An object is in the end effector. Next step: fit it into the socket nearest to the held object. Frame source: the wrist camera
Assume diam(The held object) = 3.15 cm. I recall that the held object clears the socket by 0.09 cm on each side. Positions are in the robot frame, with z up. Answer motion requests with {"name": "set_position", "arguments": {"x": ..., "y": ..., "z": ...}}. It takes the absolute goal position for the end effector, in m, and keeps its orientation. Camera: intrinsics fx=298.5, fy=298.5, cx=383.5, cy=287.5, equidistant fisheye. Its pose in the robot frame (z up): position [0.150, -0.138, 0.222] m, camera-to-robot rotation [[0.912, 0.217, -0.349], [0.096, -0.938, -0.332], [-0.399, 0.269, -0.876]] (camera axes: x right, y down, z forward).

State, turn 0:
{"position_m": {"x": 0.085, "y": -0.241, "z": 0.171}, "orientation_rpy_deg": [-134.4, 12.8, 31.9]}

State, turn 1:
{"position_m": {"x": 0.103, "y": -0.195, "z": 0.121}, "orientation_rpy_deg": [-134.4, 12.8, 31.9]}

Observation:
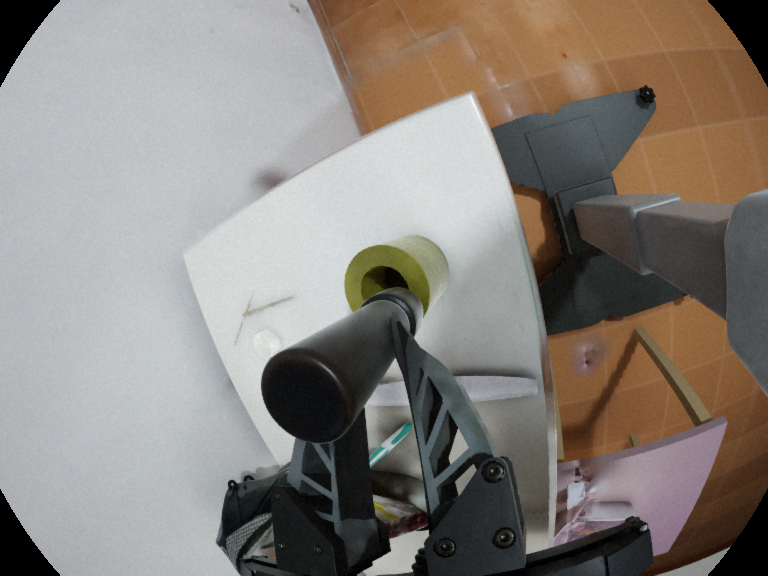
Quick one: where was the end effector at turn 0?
{"x": 0.085, "y": -0.241, "z": 0.171}

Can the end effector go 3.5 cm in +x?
{"name": "set_position", "arguments": {"x": 0.138, "y": -0.195, "z": 0.121}}

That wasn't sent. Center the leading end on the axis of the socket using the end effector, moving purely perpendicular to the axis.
{"name": "set_position", "arguments": {"x": 0.090, "y": -0.186, "z": 0.121}}
